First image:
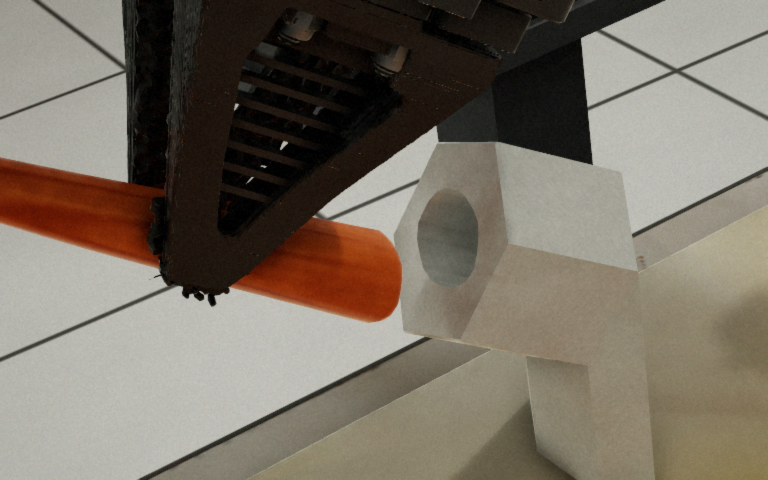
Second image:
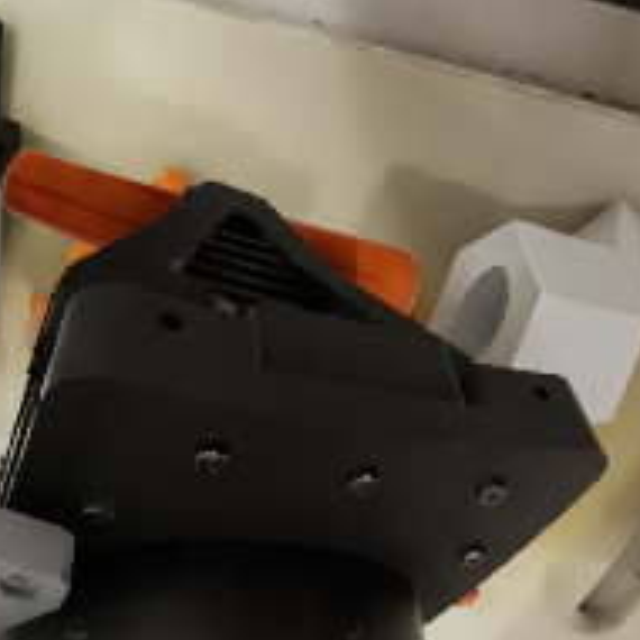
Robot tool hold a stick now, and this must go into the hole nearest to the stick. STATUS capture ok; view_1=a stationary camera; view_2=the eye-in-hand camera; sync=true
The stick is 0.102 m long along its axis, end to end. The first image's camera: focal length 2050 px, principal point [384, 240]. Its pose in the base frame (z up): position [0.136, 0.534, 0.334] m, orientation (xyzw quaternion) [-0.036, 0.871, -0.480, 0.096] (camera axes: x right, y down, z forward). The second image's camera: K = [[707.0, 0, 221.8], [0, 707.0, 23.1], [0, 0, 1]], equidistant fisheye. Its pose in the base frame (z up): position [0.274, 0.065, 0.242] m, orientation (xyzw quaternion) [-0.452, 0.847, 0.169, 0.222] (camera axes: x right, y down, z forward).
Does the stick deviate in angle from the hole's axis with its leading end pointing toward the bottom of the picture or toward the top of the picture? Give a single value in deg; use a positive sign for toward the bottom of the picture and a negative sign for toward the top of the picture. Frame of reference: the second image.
-0.5
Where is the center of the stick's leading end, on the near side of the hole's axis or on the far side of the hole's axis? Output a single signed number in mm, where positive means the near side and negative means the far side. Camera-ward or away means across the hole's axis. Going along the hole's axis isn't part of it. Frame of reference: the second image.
-12.5
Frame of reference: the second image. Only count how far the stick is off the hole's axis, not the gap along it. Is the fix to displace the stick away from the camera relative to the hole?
No
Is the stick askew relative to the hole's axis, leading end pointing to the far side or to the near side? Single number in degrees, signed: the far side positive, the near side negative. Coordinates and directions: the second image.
1.4
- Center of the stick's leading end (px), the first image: [384, 279]
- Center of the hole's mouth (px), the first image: [448, 238]
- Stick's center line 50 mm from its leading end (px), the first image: [186, 233]
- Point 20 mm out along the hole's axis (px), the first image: [373, 223]
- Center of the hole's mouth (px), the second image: [475, 319]
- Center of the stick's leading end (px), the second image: [399, 301]
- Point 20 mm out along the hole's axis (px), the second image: [406, 302]
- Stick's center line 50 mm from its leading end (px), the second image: [214, 248]
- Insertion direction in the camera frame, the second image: [0.94, 0.35, 0.06]
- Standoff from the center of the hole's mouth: 16.0 mm
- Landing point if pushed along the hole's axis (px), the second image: [452, 315]
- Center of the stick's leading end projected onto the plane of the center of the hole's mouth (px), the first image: [444, 291]
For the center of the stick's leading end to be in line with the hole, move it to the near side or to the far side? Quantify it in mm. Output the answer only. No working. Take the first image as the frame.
Far side, 3.2 mm
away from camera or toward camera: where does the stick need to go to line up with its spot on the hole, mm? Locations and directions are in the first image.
away from camera, 3.2 mm
